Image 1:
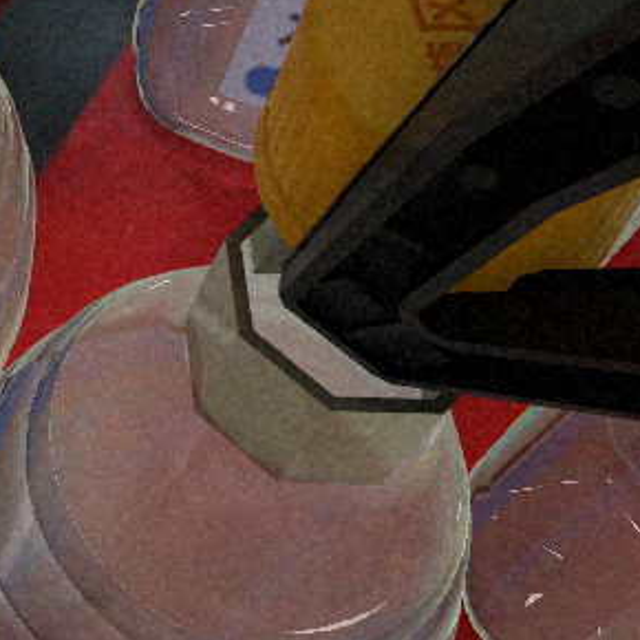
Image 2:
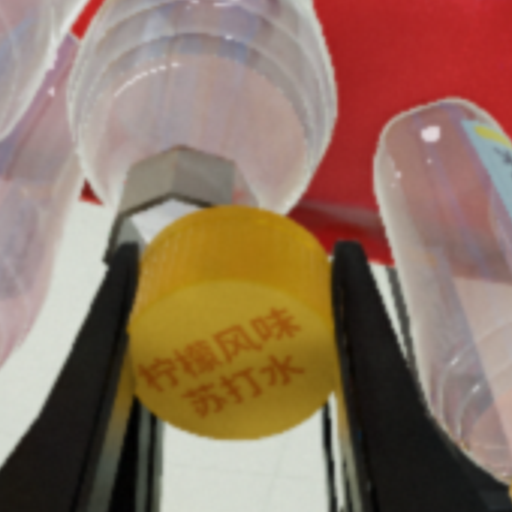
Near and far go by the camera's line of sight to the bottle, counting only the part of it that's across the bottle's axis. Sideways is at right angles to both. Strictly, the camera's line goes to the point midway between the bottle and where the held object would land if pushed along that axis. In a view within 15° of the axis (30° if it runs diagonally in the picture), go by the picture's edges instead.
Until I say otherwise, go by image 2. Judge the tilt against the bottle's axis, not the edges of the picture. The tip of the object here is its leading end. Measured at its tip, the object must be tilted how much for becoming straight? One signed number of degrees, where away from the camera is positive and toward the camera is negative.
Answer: -4°
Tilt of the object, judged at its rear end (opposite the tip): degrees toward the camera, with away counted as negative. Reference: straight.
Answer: 4°
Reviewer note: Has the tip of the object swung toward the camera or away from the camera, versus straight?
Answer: The tip has swung 4° away from the camera.
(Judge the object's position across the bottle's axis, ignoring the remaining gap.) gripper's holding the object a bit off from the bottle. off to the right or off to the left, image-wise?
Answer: to the right
